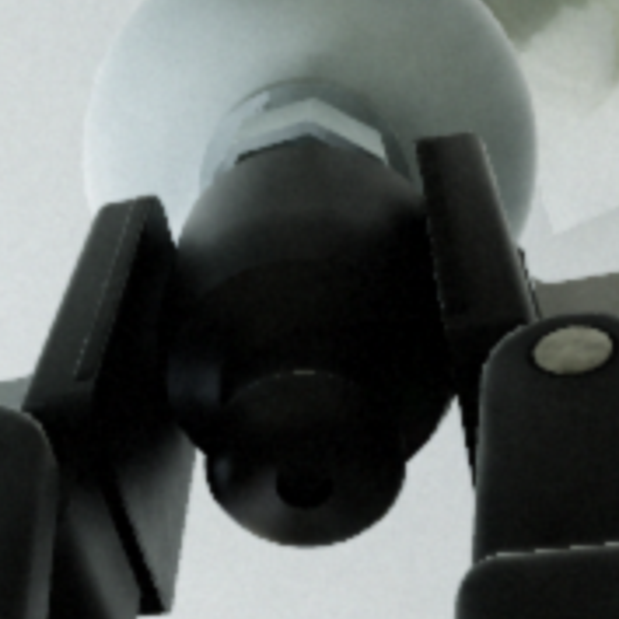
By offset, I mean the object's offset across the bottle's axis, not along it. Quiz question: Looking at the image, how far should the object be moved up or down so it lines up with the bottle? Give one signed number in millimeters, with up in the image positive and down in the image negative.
+2.8 mm
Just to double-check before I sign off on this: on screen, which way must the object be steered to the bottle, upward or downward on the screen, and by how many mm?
Upward, 2.8 mm
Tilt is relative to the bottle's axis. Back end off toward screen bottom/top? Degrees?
Toward screen bottom, 11.4°
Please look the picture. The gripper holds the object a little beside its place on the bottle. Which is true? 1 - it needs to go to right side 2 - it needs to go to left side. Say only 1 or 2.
2
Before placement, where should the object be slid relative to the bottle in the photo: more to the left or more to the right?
It should be slid more to the left.
